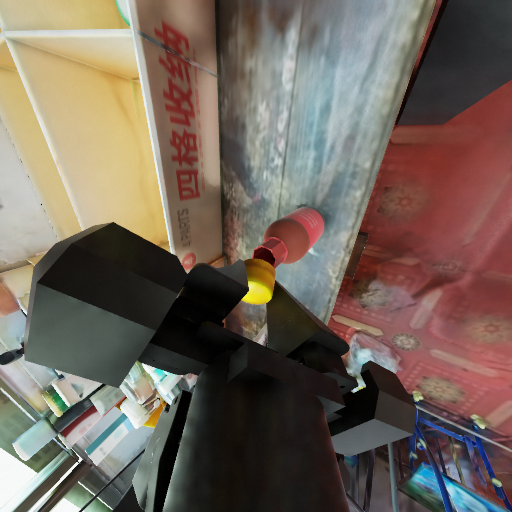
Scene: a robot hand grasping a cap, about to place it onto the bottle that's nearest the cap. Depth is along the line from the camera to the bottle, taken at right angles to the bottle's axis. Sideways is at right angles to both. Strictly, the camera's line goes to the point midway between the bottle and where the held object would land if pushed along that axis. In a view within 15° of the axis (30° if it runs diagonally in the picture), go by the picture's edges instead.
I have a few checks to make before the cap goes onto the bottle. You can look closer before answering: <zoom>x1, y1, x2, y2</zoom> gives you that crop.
<zoom>210, 220, 310, 320</zoom>
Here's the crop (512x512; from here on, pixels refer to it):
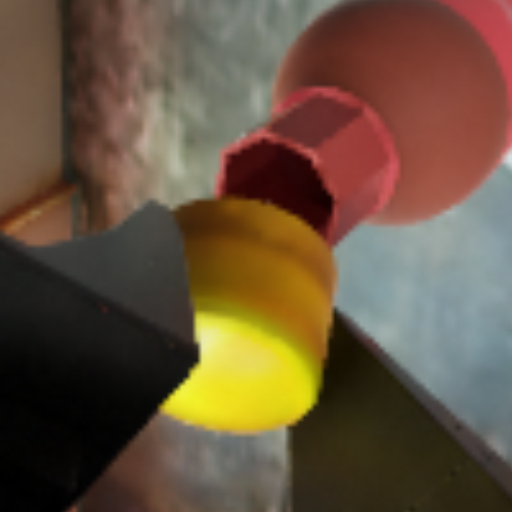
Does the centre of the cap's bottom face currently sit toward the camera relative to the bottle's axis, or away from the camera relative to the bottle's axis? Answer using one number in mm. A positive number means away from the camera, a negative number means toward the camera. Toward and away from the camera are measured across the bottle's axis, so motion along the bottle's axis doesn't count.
0
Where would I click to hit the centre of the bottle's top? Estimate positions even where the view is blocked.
(275, 199)
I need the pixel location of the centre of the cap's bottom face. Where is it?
(244, 256)
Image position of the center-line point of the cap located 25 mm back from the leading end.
(214, 372)
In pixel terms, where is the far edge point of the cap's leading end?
(194, 295)
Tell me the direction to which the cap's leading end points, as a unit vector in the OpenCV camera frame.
[0.20, -0.70, 0.69]
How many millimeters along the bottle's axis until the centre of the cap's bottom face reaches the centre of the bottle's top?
18 mm
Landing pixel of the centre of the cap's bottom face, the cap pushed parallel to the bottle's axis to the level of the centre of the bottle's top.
(290, 217)
